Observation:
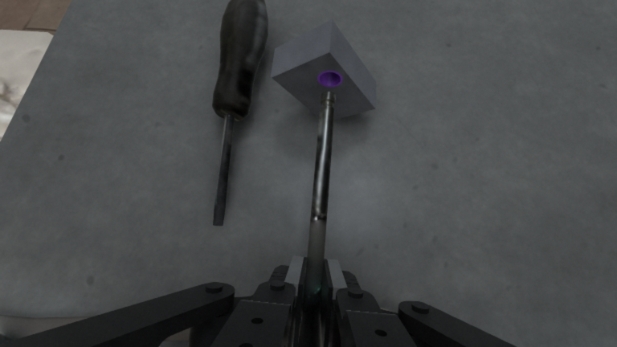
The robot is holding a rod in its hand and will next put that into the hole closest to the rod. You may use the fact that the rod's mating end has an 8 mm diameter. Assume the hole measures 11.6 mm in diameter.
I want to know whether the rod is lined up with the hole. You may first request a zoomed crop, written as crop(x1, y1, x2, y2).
crop(290, 50, 390, 150)
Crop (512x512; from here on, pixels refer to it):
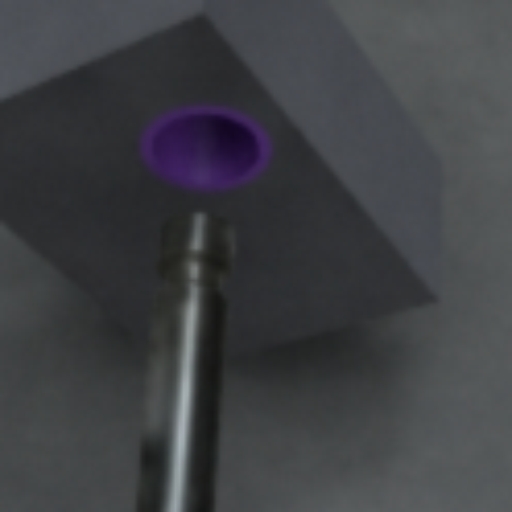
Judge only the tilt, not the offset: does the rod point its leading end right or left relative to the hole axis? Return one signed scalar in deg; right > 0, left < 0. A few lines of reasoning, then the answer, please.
Leading end at x=197, y=229
20 mm back along its center line: x=183, y=400
If it were straight, that would be at x=184, y=395
The difference has a component of 0.5 px left
At about 9.79 px/mm, that's 0.5 / 9.79 = 0.1 mm
Its rear end leans asin(0.1 / 20) = 0° that way
Answer: 0
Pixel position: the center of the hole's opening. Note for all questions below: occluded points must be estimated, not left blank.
x=205, y=149
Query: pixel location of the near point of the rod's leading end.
x=198, y=209
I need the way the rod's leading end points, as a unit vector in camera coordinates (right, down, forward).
[0.09, -0.96, 0.26]
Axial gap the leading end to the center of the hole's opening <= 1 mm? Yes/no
No
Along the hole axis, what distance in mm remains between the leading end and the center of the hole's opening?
10.0 mm
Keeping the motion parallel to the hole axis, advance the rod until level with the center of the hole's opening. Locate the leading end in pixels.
x=203, y=152
